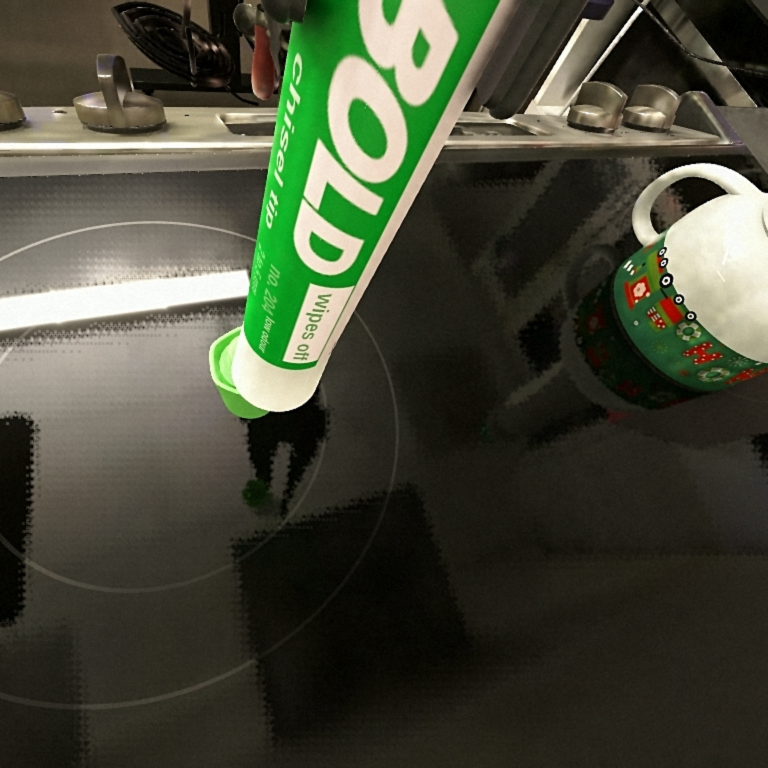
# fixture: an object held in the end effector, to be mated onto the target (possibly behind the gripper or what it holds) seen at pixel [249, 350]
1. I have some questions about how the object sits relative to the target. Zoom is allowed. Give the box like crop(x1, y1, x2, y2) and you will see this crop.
crop(170, 270, 380, 480)
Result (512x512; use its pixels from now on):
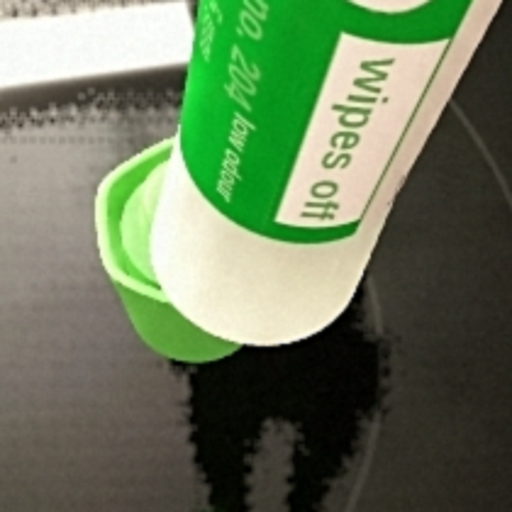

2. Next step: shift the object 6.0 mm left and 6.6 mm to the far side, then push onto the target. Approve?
Not yet. Swing the object's top 6.5° left and 3.2° to the near side, pivoting on its leading end. Then make that move, and guide it straight on.
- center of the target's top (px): (193, 197)
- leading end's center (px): (259, 250)
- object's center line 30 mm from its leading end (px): (326, 57)
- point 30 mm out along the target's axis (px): (183, 7)
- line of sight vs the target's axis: 26.0°
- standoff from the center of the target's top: 2.9 mm
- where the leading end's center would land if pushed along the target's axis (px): (257, 262)
